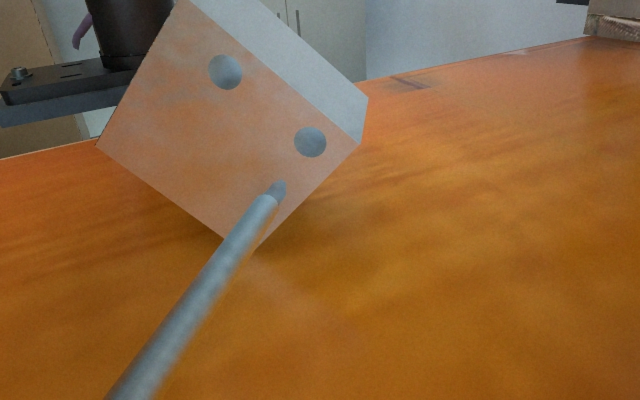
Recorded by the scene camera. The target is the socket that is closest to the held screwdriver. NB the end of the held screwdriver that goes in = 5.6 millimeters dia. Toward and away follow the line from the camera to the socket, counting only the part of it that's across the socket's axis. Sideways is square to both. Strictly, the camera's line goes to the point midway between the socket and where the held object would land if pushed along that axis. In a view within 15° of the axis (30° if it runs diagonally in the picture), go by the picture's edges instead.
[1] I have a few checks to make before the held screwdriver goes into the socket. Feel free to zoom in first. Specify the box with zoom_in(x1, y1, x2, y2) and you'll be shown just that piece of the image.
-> zoom_in(190, 80, 360, 250)
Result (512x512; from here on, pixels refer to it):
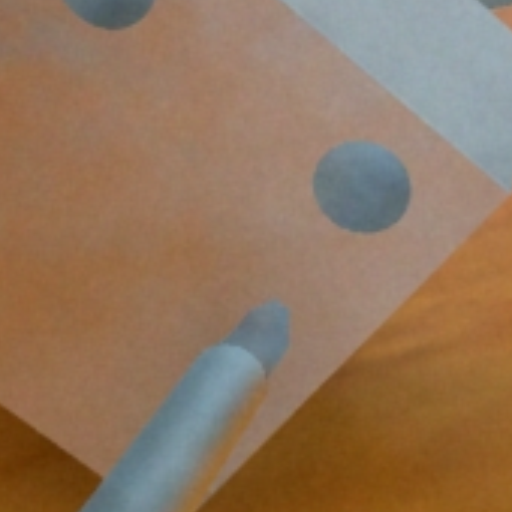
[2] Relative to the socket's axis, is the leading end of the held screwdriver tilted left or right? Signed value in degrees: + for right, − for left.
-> 5
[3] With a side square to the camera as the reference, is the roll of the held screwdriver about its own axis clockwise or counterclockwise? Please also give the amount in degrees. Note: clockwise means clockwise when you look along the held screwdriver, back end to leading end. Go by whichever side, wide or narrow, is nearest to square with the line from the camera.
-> 7° clockwise
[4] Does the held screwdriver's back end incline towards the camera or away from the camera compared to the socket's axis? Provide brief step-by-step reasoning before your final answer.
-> Leading end at (279, 308)
20 mm back along its center line: (197, 426)
If it were straight, that would be at (213, 450)
The difference has a component of 15.1 px towards the camera
At about 11.89 px/mm, that's 15.1 / 11.89 = 1.3 mm
Its back end leans asin(1.3 / 20) = 4° that way, so its leading end points away from the camera
Answer: towards
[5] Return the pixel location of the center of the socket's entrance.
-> (361, 187)
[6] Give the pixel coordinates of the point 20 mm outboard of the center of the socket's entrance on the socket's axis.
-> (321, 284)
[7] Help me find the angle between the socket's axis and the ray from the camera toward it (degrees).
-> 26
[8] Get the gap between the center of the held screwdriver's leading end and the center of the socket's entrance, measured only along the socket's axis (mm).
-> 25.6
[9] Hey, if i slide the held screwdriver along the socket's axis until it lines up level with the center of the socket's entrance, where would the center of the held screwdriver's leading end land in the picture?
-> (337, 180)
